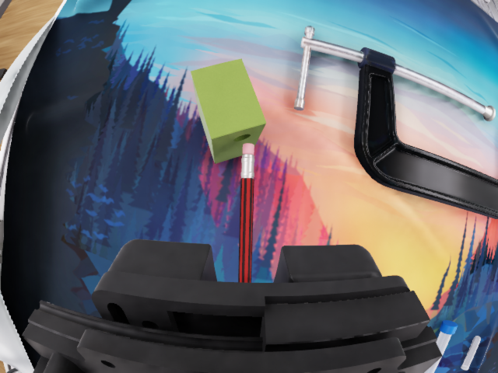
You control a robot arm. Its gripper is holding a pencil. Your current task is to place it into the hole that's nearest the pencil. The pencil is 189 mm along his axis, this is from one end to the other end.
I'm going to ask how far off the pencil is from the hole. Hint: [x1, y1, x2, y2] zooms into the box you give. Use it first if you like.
[200, 100, 300, 200]
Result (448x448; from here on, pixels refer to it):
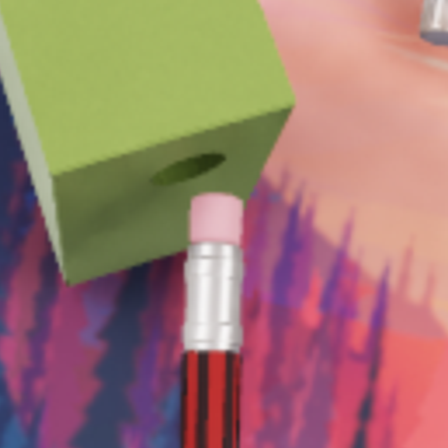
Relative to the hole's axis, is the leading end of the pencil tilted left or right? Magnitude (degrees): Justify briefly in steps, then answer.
Leading end at (216, 198)
30 mm back along its center line: (210, 411)
If it were straight, that would be at (284, 400)
The difference has a component of 74.0 px left
At about 7.22 px/mm, that's 74.0 / 7.22 = 10.2 mm
Its tail end leans asin(10.2 / 30) = 20° that way, so its leading end points right
=> Right, 20°
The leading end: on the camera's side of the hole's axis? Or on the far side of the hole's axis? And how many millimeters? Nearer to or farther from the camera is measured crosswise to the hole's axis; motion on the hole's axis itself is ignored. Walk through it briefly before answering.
Leading end at (216, 198), hole at (188, 169)
Gap along the axis ≈ 6.9 mm
Pushed straight in, it lands at (201, 153)
Its miss has a component of 10.3 px towards the camera
Scale that way ≈ 1.8 px/mm
Offset = 10.3 / 1.8 = 5.7 mm
=> Camera's side, 5.7 mm
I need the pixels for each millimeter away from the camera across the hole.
1.7
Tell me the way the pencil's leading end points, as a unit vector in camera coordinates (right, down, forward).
[0.03, -1.00, 0.07]
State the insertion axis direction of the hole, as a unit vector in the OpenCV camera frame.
[-0.32, -0.95, 0.07]
